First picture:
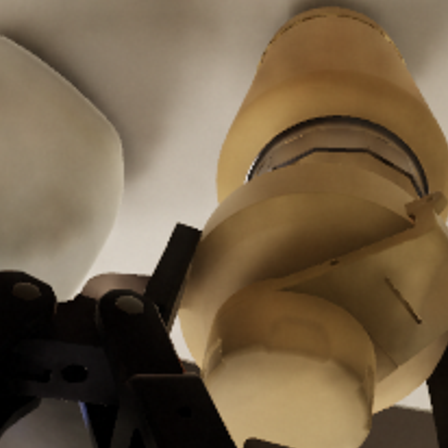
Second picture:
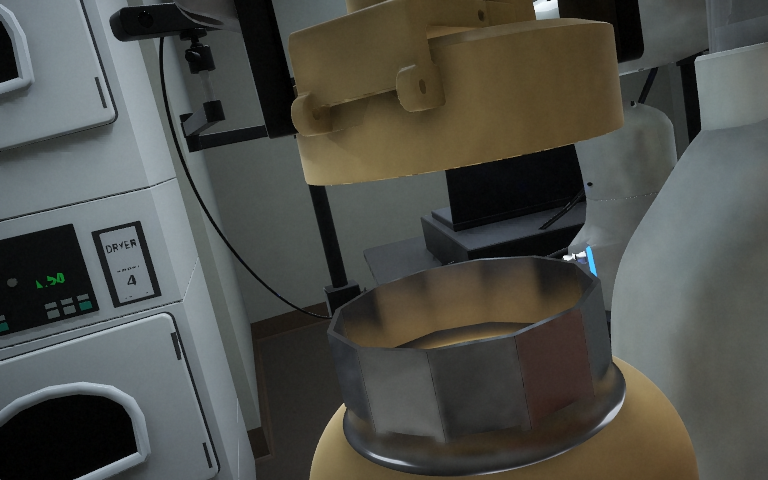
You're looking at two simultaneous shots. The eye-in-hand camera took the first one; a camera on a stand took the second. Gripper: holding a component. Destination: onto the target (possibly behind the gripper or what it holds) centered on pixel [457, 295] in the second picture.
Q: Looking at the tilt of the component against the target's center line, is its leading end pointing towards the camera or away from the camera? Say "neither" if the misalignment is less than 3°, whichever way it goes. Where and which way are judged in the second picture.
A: neither
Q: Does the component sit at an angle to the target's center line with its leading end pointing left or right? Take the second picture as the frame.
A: Left
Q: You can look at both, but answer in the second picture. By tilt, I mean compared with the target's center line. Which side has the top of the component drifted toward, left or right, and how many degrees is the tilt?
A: Right, 2°
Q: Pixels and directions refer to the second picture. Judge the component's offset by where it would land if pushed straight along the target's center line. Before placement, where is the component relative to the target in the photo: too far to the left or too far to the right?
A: It's too far to the right.
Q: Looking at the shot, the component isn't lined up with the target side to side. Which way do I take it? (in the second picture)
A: Left
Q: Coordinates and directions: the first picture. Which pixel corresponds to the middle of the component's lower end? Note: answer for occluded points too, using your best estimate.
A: [319, 280]
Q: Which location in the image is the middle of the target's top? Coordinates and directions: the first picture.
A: [337, 238]
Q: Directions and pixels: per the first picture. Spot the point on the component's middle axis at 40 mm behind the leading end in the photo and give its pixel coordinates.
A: [312, 371]
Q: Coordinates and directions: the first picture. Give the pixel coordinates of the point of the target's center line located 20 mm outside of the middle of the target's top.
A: [338, 269]
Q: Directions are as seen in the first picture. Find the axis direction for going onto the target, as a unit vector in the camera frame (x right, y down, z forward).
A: [0.04, -0.29, 0.95]
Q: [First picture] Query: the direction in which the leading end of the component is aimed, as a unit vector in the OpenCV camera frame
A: [0.06, -0.28, 0.96]
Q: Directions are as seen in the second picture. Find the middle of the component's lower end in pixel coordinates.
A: [459, 153]
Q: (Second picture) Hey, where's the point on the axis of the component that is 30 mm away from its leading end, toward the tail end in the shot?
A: [436, 14]
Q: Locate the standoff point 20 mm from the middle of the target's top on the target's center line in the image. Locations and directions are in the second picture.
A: [440, 213]
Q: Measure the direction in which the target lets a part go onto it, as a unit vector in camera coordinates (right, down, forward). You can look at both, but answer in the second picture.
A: [0.21, 0.96, 0.19]
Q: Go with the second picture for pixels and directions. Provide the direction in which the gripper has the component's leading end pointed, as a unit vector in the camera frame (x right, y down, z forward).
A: [0.19, 0.96, 0.19]
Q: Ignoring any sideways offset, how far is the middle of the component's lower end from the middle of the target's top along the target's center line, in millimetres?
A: 32 mm
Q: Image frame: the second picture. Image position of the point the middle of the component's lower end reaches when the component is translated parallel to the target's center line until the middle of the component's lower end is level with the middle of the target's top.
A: [485, 290]
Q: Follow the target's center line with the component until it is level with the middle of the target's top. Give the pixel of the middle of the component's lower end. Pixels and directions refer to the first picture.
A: [320, 228]
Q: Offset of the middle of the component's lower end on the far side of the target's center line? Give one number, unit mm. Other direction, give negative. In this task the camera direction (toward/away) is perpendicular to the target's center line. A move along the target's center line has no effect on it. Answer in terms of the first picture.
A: -4
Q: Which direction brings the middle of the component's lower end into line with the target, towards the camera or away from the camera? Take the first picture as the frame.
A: Away
